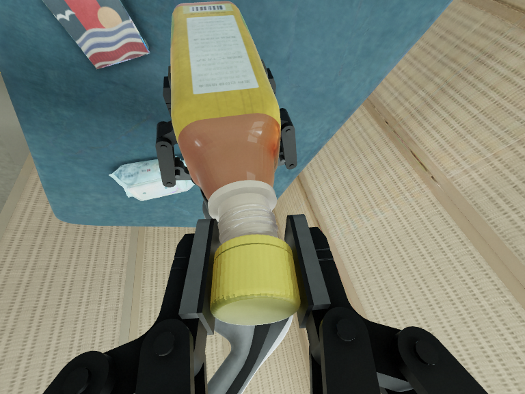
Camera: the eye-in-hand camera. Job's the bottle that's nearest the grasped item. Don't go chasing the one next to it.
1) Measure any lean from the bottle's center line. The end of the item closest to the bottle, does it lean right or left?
It leans right.
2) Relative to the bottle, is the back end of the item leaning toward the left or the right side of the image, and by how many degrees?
Toward the left side, 7.9 degrees
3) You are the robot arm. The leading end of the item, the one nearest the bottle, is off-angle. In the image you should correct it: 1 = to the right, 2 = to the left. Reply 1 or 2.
2
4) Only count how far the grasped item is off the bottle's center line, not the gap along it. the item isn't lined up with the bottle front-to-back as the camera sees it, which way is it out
forward, toward the camera
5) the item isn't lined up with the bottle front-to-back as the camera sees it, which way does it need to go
back, away from the camera
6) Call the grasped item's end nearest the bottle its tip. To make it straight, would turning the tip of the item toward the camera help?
Yes
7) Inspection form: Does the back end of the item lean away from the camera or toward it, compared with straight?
The back end leans 12.3° toward the camera.
